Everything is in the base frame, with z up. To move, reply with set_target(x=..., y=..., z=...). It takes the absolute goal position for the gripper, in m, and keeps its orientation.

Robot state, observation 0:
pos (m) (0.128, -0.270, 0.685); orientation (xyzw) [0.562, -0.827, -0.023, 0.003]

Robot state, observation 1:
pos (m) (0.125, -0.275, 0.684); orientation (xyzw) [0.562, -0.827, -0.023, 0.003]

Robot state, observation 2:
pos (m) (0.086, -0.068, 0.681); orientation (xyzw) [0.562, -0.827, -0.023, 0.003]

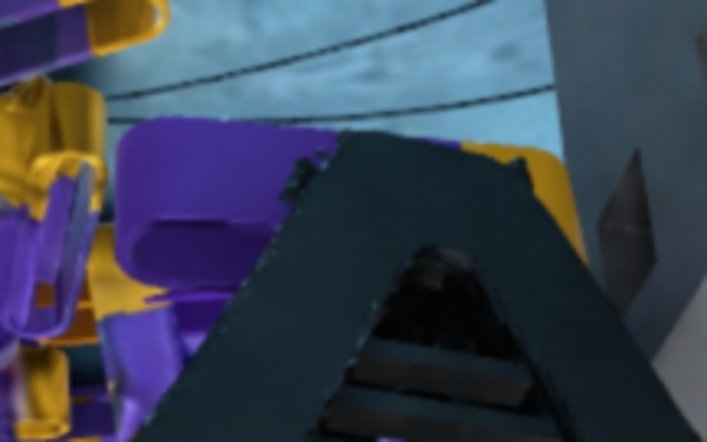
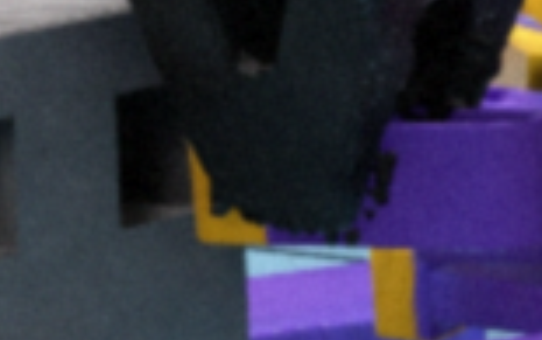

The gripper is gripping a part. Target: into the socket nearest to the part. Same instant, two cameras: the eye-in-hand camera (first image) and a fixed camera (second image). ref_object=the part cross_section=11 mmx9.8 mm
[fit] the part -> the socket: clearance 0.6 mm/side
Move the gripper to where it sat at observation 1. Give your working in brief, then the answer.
Now at (0.086, -0.068, 0.681)
Move by (0.039, -0.207, 0.003)
x: 0.086 + 0.039 = 0.125
y: -0.068 - 0.207 = -0.275
z: 0.681 + 0.003 = 0.684
Final answer: set_target(x=0.125, y=-0.275, z=0.684)
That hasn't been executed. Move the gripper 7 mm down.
set_target(x=0.086, y=-0.068, z=0.674)
